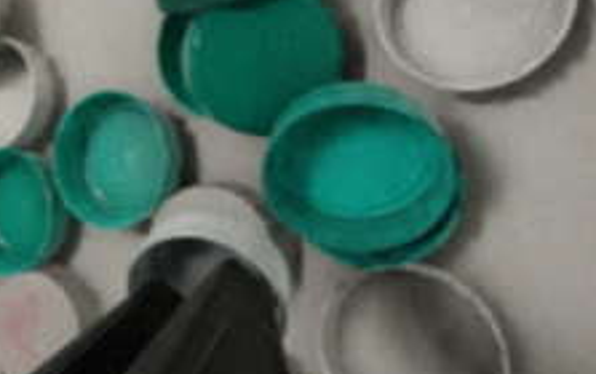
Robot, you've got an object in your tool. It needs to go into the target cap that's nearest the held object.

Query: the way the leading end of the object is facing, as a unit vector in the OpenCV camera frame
[0.33, -0.40, 0.85]
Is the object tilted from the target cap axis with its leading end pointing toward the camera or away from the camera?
Away
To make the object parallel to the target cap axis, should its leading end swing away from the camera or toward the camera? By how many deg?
Toward, 8 degrees
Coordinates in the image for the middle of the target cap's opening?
[354, 182]
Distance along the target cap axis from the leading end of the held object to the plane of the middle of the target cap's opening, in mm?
34.7 mm
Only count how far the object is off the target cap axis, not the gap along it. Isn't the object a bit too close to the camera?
Yes
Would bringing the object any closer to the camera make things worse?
Yes
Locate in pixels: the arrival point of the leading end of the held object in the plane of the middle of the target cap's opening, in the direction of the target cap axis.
[239, 156]
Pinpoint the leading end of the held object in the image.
[216, 268]
